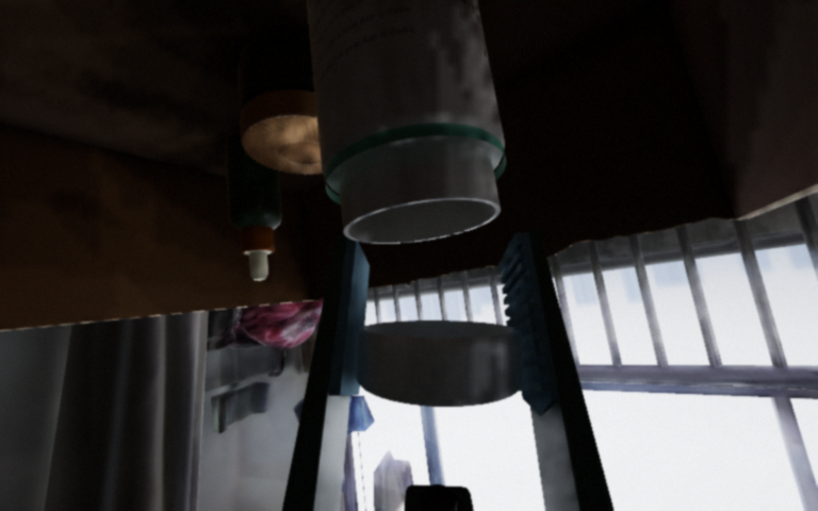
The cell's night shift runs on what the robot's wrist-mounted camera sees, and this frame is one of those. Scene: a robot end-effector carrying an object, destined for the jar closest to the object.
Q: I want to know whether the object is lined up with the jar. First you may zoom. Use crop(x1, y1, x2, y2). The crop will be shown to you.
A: crop(240, 110, 550, 420)
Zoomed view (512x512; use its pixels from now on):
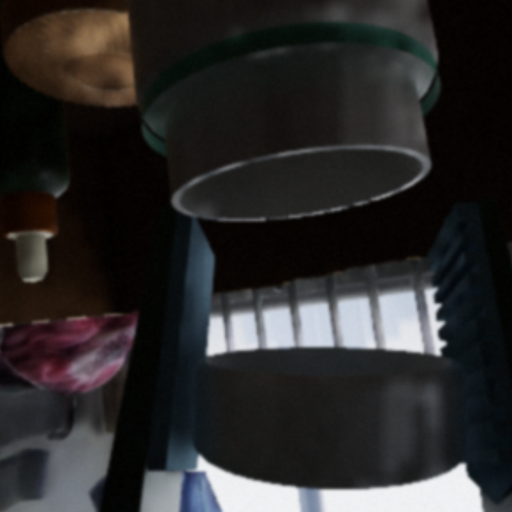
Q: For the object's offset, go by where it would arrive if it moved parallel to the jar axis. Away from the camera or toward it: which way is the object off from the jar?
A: away
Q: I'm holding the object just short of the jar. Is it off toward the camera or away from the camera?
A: It's off away from the camera.
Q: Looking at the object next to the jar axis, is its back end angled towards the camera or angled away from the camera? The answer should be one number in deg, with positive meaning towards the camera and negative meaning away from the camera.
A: -0.4
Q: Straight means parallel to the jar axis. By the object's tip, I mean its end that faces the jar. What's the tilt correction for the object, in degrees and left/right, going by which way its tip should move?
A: 7.5° left
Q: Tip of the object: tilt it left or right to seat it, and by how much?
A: Left by 7.5°
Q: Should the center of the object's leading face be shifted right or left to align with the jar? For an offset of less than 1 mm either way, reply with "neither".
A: neither
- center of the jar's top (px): [300, 191]
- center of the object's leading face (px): [325, 357]
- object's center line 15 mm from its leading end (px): [326, 438]
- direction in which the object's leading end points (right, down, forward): [0.00, -0.99, 0.13]
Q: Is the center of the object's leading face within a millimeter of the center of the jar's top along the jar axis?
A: no
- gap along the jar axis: 29.5 mm
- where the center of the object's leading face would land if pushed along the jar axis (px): [304, 211]
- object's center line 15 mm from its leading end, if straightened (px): [337, 437]
